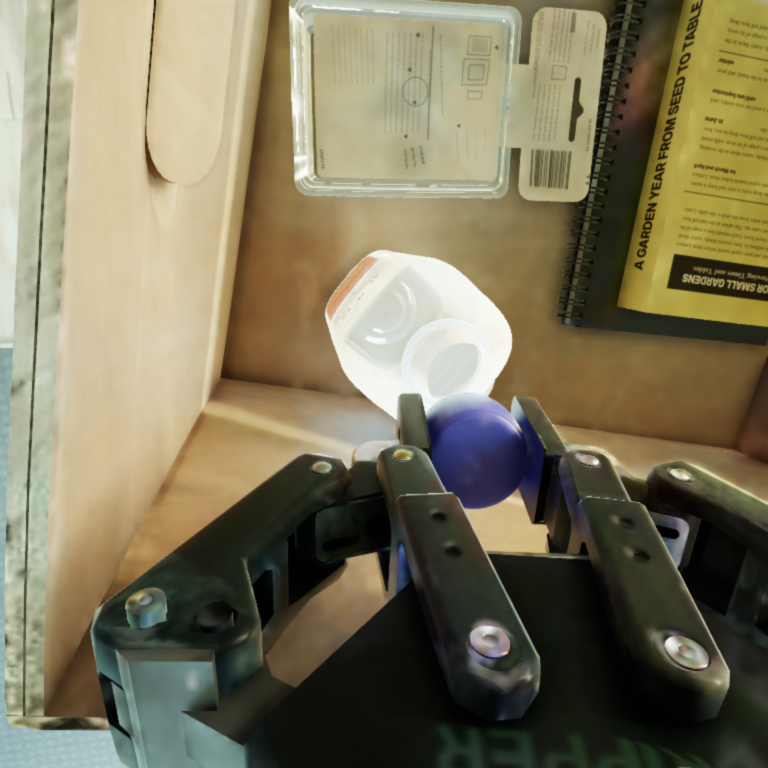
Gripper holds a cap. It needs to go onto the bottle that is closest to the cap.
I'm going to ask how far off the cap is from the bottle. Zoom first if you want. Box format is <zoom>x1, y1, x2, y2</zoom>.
<zoom>300, 320, 570, 590</zoom>
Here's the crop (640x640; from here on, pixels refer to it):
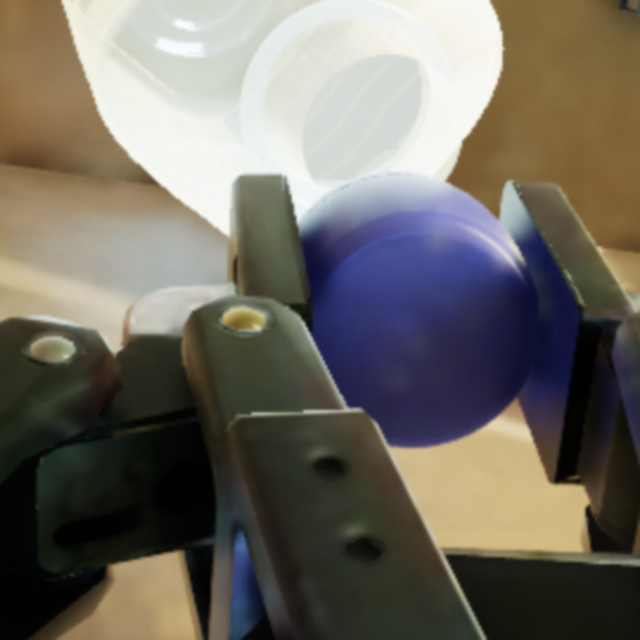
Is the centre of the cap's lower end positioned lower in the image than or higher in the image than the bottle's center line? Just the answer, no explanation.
Lower
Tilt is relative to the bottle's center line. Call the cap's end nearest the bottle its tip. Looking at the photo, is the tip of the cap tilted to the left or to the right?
To the right.
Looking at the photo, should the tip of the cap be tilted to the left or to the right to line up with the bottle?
To the left.
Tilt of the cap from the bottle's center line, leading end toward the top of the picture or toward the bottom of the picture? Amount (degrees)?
Down, 3 deg
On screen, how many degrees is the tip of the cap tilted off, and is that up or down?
3°, down
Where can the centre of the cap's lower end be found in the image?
(390, 277)
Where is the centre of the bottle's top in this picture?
(383, 136)
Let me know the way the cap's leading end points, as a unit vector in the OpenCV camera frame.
[0.00, -0.22, 0.98]
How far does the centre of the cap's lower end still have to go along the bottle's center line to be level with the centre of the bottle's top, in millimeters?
15 mm
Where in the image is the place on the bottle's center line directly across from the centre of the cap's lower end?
(417, 165)
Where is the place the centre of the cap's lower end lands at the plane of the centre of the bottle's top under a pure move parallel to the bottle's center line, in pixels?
(359, 240)
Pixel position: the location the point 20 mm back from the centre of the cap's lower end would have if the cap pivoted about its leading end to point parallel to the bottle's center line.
(440, 338)
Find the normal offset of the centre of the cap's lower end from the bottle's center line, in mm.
15 mm
